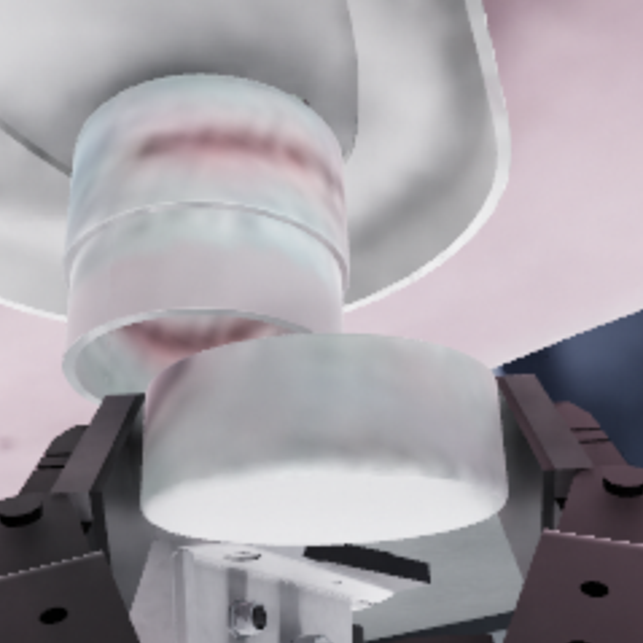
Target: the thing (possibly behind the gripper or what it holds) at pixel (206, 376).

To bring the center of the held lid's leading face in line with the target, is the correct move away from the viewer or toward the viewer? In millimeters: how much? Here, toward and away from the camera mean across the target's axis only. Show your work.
Leading end at (321, 396), target at (206, 376)
Gap along the axis ≈ 4.4 mm
Pushed straight on, it lands at (320, 371)
Its miss has a component of 3.3 px toward the viewer
Scale that way ≈ 2.55 px/mm
Offset = 3.3 / 2.55 = 1.3 mm
Final answer: away, 1.3 mm

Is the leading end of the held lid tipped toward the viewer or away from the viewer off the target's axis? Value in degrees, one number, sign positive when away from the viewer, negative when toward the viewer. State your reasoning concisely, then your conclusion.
Leading end at (321, 396)
10 mm back along its center line: (323, 457)
If it were straight, that would be at (324, 456)
The difference has a component of 1.9 px away from the viewer
At about 2.19 px/mm, that's 1.9 / 2.19 = 0.9 mm
Its back end leans asin(0.9 / 10) = 5° that way, so its leading end points toward the viewer
Final answer: -5
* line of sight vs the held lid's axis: 72 deg
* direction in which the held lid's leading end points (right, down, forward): [-0.03, -0.92, 0.38]
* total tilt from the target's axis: 5 deg
